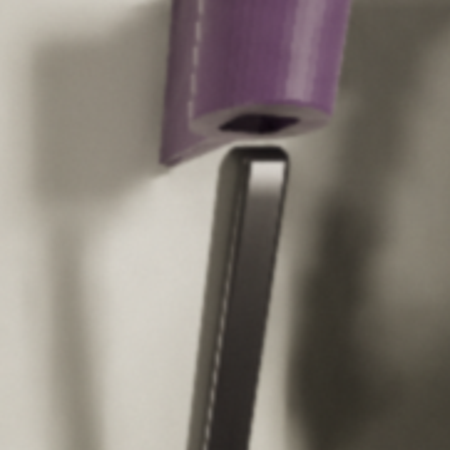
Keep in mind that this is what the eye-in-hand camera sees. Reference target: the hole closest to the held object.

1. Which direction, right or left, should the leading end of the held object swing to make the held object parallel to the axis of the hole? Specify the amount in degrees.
Left, 1 deg
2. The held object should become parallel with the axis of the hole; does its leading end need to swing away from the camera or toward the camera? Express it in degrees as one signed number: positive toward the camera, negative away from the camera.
-8
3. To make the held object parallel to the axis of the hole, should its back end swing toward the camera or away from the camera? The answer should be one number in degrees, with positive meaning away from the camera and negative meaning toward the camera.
-8
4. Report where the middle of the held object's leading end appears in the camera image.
[256, 145]
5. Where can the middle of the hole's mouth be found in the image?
[258, 124]
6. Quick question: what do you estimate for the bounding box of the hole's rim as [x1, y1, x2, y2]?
[212, 112, 306, 135]
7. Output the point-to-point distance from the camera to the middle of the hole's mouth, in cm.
14.4 cm
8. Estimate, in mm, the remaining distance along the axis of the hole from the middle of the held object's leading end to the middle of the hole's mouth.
3.4 mm
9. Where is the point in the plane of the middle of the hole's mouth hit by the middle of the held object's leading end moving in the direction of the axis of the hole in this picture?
[259, 119]
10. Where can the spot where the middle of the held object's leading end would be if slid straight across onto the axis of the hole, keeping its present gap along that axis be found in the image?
[255, 149]
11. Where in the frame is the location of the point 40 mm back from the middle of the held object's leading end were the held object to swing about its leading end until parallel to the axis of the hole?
[223, 405]
